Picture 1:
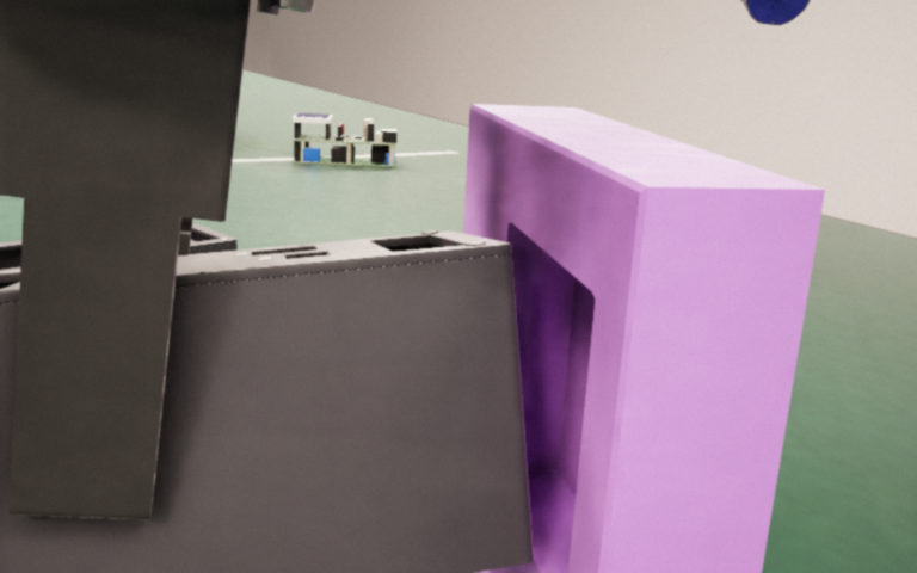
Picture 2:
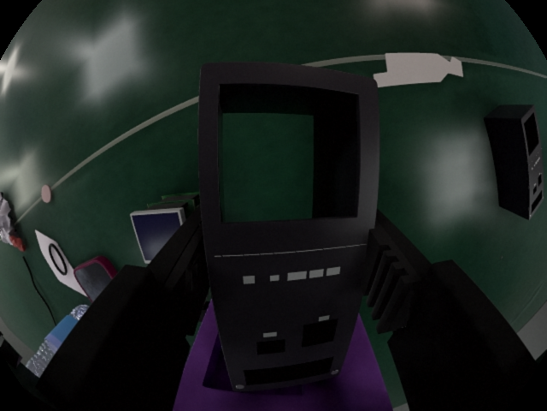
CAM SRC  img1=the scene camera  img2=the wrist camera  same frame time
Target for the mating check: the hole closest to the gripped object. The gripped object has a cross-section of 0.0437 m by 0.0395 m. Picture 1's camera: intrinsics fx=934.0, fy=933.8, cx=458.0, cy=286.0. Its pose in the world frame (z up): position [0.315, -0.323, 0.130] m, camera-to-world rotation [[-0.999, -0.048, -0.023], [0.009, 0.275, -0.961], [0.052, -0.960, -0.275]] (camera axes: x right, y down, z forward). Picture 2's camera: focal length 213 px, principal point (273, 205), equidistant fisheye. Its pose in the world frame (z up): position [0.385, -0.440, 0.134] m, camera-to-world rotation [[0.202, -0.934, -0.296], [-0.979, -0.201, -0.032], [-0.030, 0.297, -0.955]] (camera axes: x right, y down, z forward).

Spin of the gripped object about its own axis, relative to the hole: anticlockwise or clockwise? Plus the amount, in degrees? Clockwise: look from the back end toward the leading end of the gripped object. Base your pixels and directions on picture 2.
11° anticlockwise
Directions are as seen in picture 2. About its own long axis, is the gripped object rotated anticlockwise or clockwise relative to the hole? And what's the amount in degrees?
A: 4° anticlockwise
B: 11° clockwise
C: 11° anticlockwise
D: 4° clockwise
C
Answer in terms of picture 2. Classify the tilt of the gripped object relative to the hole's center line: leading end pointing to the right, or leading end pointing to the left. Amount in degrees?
0°
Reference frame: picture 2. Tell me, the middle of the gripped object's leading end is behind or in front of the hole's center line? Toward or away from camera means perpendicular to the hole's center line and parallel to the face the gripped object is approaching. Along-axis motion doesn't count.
in front
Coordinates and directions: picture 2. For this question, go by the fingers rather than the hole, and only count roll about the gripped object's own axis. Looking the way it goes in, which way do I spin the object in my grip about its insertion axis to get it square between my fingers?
Clockwise
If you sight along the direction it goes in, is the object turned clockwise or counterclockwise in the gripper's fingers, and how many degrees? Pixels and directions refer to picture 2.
Counterclockwise, 10 degrees
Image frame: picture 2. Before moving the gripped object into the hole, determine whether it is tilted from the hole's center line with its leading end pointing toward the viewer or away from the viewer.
toward
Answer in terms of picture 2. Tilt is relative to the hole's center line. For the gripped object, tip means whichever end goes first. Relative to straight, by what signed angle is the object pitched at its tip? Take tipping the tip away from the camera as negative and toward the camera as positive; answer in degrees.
+5°
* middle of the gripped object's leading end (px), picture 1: (491, 377)
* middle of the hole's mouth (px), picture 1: (533, 400)
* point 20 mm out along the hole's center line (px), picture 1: (396, 405)
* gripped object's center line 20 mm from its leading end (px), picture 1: (361, 392)
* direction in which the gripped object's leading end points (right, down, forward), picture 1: [0.98, -0.10, 0.20]
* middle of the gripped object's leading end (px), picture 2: (278, 346)
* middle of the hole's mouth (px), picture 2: (257, 350)
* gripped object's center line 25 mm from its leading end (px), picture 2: (278, 304)
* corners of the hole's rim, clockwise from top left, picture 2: (223, 313), (299, 317), (305, 394), (201, 386)
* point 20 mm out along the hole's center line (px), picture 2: (255, 323)
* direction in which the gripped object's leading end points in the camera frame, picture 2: [0.00, 0.98, 0.21]
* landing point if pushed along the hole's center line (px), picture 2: (278, 351)
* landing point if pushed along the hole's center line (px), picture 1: (516, 376)
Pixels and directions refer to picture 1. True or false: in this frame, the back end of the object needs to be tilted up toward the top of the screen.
True
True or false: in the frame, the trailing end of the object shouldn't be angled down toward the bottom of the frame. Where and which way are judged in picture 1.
True
